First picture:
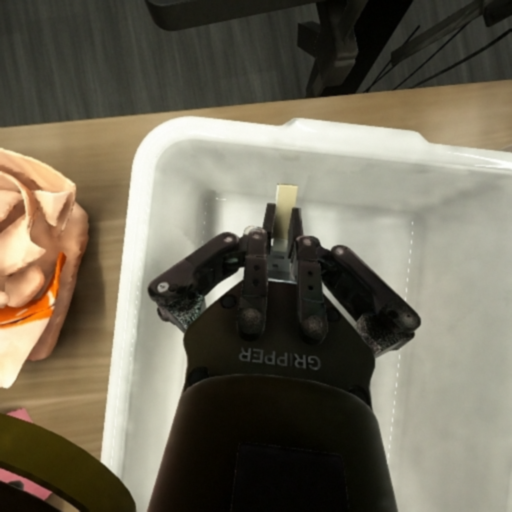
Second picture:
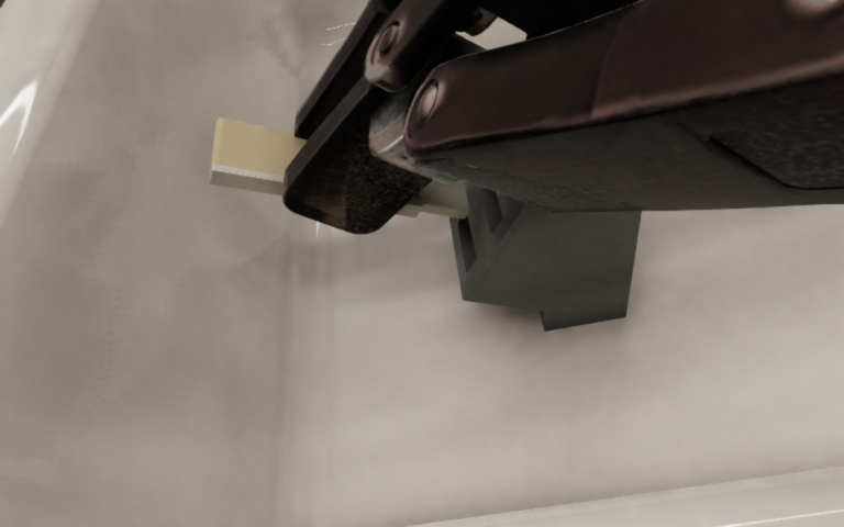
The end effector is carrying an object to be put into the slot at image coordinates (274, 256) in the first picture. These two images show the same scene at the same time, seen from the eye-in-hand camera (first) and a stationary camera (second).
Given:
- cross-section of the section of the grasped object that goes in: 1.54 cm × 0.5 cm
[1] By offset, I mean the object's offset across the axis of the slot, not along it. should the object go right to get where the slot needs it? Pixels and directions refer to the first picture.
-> no
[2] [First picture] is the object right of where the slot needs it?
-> yes
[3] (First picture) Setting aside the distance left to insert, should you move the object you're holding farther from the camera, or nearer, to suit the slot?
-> Nearer
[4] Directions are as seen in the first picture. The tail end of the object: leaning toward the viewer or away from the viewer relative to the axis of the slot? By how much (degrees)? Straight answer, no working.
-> 1.3 deg toward
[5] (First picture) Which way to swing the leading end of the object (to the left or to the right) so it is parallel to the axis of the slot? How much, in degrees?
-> 1.9 deg left
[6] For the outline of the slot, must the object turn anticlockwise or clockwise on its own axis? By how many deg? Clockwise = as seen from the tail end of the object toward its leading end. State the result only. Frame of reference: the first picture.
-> 4.3 deg anticlockwise
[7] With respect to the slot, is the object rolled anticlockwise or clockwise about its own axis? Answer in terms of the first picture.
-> Clockwise
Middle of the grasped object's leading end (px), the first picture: (279, 250)
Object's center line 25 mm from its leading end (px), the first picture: (282, 223)
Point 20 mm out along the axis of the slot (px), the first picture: (277, 235)
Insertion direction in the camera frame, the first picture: [-0.09, 0.86, 0.49]
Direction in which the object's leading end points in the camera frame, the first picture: [-0.05, 0.86, 0.51]
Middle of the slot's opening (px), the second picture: (490, 200)
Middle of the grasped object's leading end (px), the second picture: (464, 195)
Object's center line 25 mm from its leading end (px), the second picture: (360, 176)
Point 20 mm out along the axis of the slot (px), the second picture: (406, 184)
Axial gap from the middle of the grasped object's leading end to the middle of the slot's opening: 0.4 cm
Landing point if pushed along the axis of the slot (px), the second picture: (481, 198)
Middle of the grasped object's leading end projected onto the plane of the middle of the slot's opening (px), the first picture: (278, 255)
